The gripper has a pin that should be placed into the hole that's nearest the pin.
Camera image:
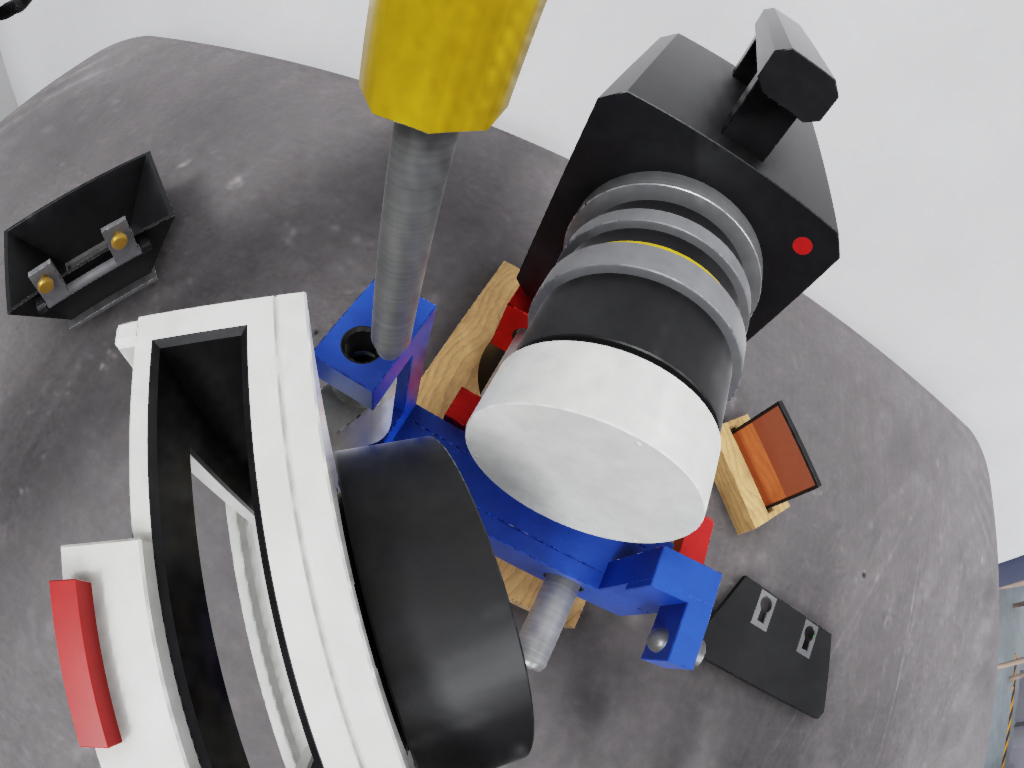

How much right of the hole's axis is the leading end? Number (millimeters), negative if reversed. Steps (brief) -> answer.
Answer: Leading end at (389, 351), hole at (362, 344)
Gap along the axis ≈ 11.6 mm
Pushed straight in, it lands at (386, 381)
Its miss has a component of 25.5 px right
Scale that way ≈ 4.81 px/mm
Offset = 25.5 / 4.81 = 5.3 mm
Final answer: 5.3

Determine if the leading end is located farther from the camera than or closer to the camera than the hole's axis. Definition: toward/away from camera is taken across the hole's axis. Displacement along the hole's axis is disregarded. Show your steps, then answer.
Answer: Leading end at (389, 351), hole at (362, 344)
Gap along the axis ≈ 11.6 mm
Pushed straight in, it lands at (386, 381)
Its miss has a component of 35.5 px closer to the camera
Scale that way ≈ 4.24 px/mm
Offset = 35.5 / 4.24 = 8.4 mm
Final answer: closer

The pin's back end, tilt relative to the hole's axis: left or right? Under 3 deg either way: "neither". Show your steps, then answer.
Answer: Leading end at (389, 351)
50 mm back along its center line: (431, 103)
If it were straight, that would be at (425, 100)
The difference has a component of 6.6 px right
At about 9.83 px/mm, that's 6.6 / 9.83 = 0.7 mm
Its back end leans asin(0.7 / 50) = 1° that way, so its leading end points left
Final answer: neither

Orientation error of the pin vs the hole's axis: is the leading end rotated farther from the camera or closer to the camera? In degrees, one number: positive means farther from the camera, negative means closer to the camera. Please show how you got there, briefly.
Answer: Leading end at (389, 351)
50 mm back along its center line: (431, 103)
If it were straight, that would be at (425, 100)
The difference has a component of 3.1 px closer to the camera
At about 4.61 px/mm, that's 3.1 / 4.61 = 0.7 mm
Its back end leans asin(0.7 / 50) = 1° that way, so its leading end points farther from the camera
Final answer: 1
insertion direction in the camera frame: [-0.27, 0.46, 0.85]
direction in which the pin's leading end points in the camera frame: [-0.28, 0.44, 0.85]
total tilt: 1 deg
